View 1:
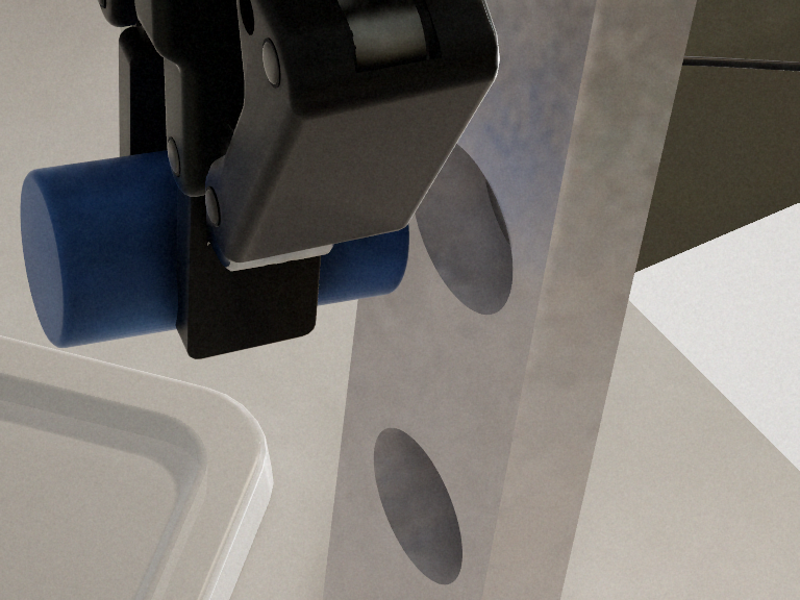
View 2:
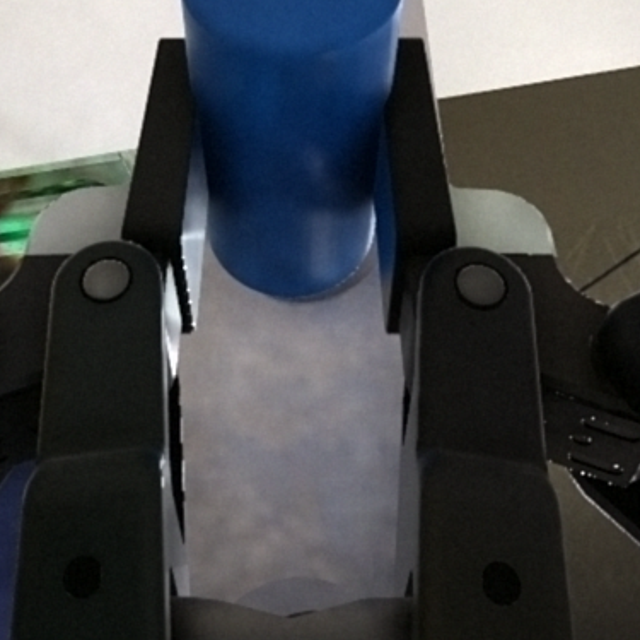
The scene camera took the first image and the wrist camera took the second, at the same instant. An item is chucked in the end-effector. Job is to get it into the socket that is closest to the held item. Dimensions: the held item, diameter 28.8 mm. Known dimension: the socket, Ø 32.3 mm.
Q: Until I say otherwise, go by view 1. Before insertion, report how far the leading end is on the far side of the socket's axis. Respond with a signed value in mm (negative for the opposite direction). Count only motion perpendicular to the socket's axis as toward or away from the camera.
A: -8.9

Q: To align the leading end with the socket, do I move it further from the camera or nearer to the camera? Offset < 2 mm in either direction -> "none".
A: Further

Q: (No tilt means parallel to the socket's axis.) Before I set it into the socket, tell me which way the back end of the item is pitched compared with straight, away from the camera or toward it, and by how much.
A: Away from the camera by 5°

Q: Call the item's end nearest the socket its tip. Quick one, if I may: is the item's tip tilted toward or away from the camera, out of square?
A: Toward

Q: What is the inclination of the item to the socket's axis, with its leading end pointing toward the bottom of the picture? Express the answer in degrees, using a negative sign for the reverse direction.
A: 10

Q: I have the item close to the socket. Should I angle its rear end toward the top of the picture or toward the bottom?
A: Bottom
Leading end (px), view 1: [379, 207]
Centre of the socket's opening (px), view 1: [460, 225]
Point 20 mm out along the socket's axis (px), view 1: [360, 262]
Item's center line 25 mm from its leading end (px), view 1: [236, 229]
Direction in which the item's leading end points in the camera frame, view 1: [0.93, -0.16, 0.33]
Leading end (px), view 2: [289, 225]
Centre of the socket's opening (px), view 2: [307, 229]
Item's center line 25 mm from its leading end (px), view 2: [290, 133]
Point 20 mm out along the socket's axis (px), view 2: [288, 163]
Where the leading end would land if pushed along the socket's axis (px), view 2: [307, 280]
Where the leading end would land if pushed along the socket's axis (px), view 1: [467, 176]
